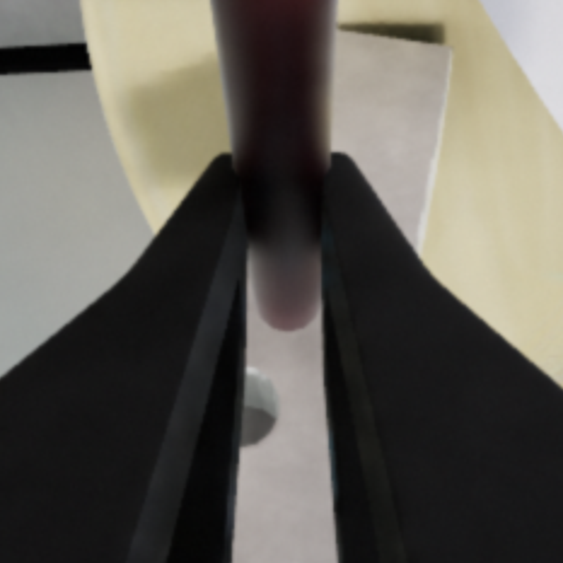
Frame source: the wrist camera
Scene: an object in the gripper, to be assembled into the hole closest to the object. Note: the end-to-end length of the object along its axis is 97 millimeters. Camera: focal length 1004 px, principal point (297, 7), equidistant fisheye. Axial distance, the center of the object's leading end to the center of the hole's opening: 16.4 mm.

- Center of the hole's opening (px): (238, 406)
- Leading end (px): (288, 297)
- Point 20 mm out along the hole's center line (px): (227, 356)
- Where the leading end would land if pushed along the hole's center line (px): (292, 342)
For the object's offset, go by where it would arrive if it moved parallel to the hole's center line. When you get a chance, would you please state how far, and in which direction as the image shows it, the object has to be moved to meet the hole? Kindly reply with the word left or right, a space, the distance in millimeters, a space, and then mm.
left 10.2 mm
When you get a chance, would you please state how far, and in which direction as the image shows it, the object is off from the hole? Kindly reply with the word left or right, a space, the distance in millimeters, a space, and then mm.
right 10.2 mm
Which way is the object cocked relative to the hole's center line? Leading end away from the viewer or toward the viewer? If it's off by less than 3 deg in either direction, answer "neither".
Away
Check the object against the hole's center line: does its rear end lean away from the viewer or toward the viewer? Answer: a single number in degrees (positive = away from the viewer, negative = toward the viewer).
-9.4
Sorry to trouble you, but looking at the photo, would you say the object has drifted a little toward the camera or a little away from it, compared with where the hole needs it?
away
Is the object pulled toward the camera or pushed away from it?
pushed
